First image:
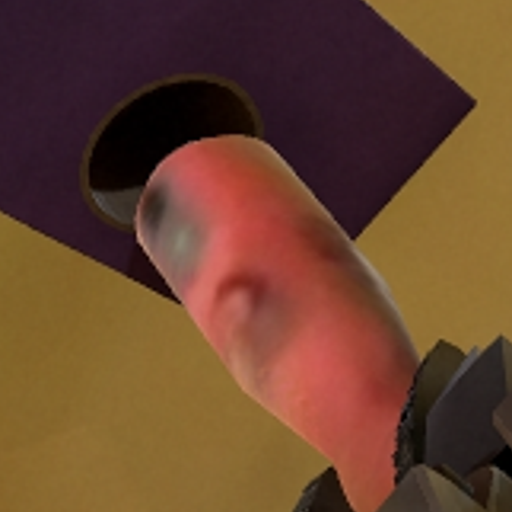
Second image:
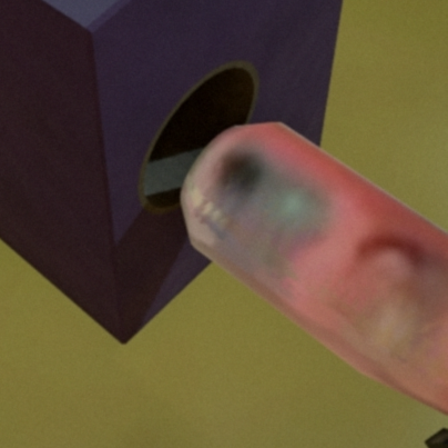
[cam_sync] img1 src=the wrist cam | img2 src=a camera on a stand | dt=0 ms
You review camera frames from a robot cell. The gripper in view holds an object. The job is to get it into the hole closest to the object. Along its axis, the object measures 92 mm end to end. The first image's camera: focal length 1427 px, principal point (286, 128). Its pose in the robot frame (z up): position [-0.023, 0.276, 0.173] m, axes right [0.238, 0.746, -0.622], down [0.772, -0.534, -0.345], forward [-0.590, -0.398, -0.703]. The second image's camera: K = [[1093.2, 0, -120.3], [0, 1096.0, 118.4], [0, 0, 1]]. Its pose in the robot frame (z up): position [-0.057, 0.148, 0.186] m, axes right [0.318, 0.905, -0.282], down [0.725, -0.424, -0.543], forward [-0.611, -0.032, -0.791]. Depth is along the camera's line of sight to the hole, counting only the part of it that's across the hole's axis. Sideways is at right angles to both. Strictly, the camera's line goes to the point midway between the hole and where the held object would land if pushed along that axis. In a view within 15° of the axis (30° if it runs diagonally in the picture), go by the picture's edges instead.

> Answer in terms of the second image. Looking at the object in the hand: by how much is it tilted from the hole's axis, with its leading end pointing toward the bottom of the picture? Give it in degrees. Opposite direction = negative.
-1
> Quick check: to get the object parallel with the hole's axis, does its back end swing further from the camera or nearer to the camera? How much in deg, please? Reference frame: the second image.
0°
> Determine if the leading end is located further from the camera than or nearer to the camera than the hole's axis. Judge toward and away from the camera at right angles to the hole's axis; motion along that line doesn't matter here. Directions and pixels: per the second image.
further
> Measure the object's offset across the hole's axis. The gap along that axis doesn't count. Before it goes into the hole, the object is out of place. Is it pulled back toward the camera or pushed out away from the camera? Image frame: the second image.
Pushed out
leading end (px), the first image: (198, 183)
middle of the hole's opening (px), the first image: (175, 155)
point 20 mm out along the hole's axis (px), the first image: (243, 241)
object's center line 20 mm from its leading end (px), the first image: (266, 273)
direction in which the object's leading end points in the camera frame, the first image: [-0.48, -0.55, 0.69]
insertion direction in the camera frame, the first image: [-0.49, -0.53, 0.69]
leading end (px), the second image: (213, 167)
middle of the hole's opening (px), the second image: (200, 138)
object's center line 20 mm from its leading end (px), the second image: (327, 250)
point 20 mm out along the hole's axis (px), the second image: (316, 217)
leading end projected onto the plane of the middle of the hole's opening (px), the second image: (196, 156)
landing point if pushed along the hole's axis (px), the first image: (187, 170)
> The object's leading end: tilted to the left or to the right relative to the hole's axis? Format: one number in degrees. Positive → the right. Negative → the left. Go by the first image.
+1
